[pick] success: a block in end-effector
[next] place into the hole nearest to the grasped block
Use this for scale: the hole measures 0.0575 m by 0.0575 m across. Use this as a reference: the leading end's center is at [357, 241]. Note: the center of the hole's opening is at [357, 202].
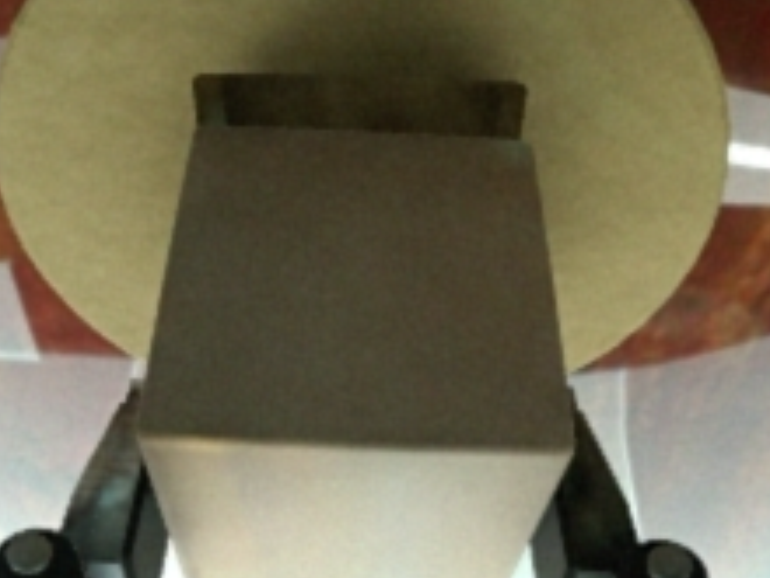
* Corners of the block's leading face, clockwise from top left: [193, 120], [534, 136], [484, 336], [217, 325]
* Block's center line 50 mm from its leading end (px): [350, 483]
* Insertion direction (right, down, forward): [0.03, -0.75, 0.66]
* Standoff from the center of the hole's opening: 7 mm
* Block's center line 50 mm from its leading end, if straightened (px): [347, 471]
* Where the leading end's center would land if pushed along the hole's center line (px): [358, 216]
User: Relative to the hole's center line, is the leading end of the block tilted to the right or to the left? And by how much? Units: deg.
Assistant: Left, 1°
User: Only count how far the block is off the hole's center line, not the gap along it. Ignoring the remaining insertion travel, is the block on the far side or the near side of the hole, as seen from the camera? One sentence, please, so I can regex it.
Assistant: It is on the far side.
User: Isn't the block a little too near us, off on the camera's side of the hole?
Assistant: No
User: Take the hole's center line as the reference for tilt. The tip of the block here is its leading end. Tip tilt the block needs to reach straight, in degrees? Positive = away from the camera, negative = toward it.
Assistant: +4°
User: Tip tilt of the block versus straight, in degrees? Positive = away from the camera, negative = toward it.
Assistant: -4°
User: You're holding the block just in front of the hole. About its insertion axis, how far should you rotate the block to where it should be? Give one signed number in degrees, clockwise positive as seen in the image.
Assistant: -2°
